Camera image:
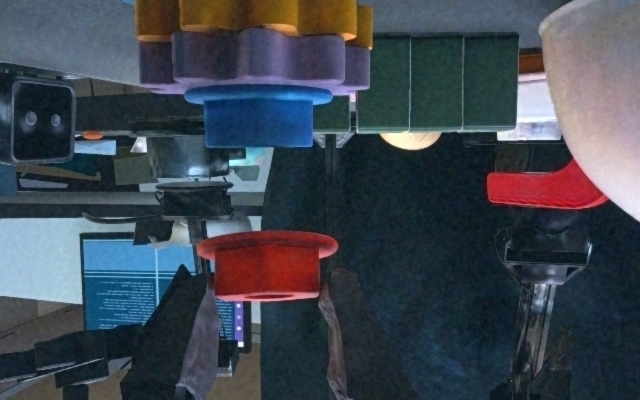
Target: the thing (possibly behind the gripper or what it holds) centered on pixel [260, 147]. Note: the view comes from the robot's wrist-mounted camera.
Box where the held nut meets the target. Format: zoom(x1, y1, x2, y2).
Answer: zoom(180, 120, 410, 350)
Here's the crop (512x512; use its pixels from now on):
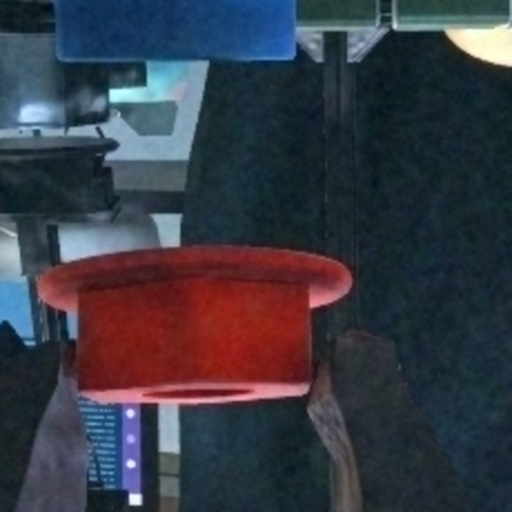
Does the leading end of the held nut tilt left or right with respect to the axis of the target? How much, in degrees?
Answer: 0°
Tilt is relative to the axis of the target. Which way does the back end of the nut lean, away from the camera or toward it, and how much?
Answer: Toward the camera, 21 degrees.
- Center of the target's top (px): [179, 60]
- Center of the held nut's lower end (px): [196, 276]
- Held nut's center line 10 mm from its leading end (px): [198, 366]
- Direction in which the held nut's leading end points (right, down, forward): [-0.04, -0.96, 0.26]
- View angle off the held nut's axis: 80°
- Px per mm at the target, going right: 9.4
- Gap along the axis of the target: 24 mm
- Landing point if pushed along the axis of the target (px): [192, 60]
